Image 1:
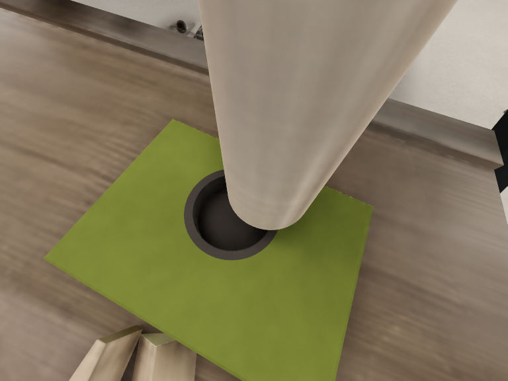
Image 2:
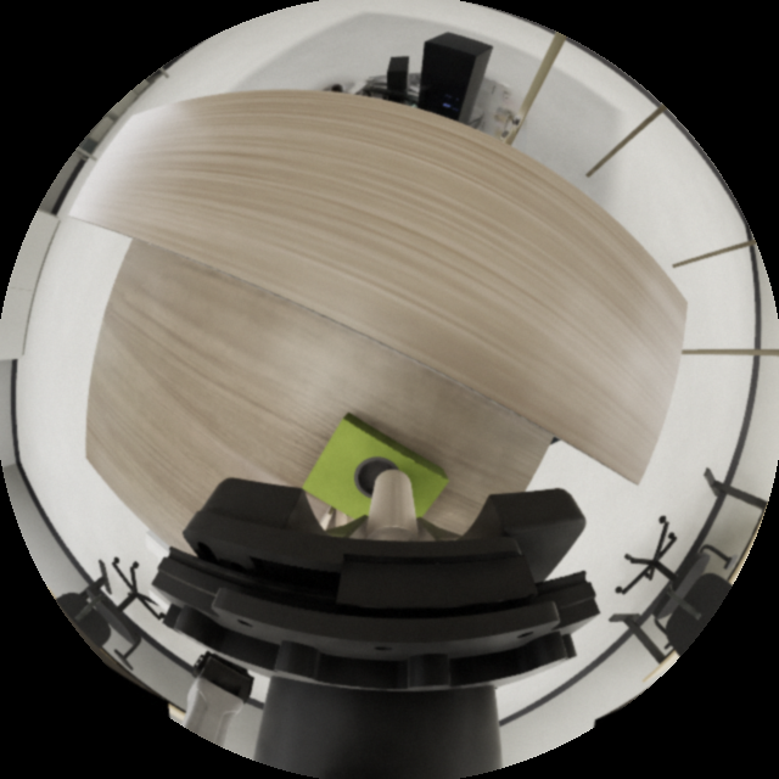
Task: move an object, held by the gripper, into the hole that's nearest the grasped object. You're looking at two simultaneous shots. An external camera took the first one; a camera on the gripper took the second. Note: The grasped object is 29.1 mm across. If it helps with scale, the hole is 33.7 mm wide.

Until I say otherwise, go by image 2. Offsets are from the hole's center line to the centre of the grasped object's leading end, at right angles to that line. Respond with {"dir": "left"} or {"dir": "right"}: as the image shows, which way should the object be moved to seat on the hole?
{"dir": "left"}
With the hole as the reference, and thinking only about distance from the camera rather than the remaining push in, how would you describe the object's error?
Closer to the camera than the target
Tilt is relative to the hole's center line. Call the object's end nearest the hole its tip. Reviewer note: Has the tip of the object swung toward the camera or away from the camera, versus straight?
The tip has swung 3° away from the camera.
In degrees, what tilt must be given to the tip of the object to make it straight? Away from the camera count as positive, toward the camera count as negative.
-3°
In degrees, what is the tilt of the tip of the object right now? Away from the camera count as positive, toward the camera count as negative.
+3°
